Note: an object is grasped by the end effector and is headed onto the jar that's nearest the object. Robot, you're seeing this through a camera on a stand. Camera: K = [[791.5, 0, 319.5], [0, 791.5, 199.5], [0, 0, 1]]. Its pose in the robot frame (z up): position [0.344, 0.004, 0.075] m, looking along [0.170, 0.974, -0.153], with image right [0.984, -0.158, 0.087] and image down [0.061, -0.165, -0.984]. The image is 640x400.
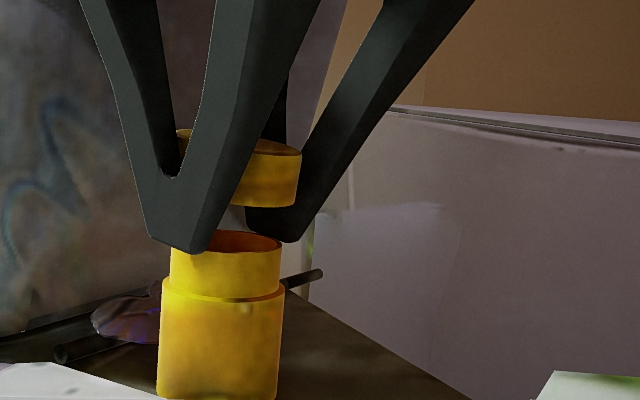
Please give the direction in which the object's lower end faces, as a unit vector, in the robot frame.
[-0.08, 0.03, -1.00]
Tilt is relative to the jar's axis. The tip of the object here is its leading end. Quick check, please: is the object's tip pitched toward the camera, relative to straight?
No
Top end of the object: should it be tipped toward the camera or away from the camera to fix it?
away
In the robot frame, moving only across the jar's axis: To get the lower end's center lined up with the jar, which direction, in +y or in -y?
+y
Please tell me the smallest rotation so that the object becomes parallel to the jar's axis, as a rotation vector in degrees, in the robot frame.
[-2, -5, 0]
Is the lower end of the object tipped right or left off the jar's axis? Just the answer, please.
left
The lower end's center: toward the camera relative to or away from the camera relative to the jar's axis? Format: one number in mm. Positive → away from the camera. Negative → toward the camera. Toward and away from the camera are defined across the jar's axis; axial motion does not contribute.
-2.1
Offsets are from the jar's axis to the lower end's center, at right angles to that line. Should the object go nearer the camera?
No
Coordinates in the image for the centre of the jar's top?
(227, 240)
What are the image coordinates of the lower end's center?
(230, 191)
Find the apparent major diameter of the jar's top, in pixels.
110 px
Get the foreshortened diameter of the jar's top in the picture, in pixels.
23 px
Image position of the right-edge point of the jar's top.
(282, 244)
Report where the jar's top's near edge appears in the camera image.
(226, 253)
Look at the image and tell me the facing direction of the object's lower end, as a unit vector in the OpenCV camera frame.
[-0.17, 0.97, 0.17]
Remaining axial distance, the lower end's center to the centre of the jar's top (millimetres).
11.5 mm
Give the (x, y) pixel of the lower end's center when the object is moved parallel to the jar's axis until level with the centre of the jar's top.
(226, 242)
